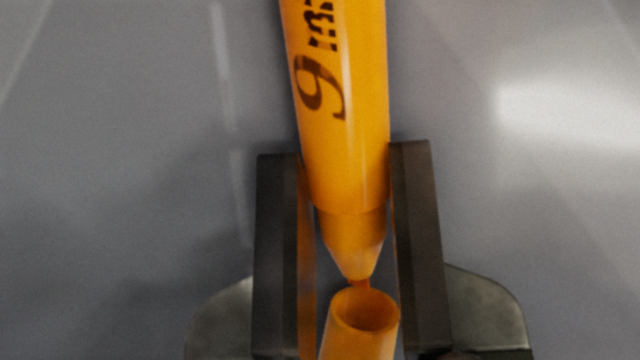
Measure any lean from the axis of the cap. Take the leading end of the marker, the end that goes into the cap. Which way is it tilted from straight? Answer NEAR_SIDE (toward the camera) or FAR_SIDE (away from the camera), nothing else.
FAR_SIDE
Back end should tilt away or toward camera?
away
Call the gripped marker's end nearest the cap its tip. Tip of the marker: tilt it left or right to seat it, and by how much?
Left by 11°
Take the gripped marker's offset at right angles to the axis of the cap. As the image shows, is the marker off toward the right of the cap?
No
